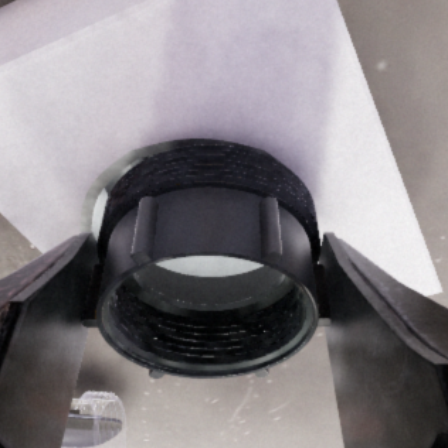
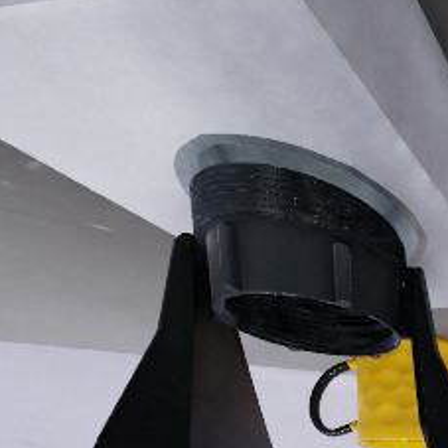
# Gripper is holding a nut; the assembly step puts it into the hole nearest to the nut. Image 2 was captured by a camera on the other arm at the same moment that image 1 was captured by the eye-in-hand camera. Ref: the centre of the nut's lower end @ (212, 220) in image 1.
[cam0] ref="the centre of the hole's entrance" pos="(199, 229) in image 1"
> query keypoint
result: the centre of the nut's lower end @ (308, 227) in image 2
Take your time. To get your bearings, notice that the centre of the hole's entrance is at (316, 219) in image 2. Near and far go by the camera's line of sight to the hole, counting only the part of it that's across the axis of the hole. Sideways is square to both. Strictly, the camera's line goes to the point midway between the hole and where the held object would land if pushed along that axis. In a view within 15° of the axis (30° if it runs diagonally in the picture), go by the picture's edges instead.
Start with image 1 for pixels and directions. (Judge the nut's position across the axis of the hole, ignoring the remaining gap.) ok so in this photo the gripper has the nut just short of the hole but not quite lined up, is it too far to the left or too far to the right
too far to the right
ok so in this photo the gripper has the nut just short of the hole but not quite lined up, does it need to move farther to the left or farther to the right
farther to the left
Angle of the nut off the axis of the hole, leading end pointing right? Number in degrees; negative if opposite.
1
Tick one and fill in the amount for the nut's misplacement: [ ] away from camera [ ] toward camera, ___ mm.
Toward camera, 4.3 mm
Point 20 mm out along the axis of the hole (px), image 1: (198, 288)
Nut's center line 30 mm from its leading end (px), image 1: (209, 315)
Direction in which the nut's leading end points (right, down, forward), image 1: [-0.02, -0.65, 0.76]
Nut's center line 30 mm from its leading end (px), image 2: (314, 322)
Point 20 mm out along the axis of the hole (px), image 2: (320, 285)
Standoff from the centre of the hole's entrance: 0.7 mm
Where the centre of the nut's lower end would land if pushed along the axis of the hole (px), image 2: (308, 224)
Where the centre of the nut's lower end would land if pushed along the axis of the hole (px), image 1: (212, 218)
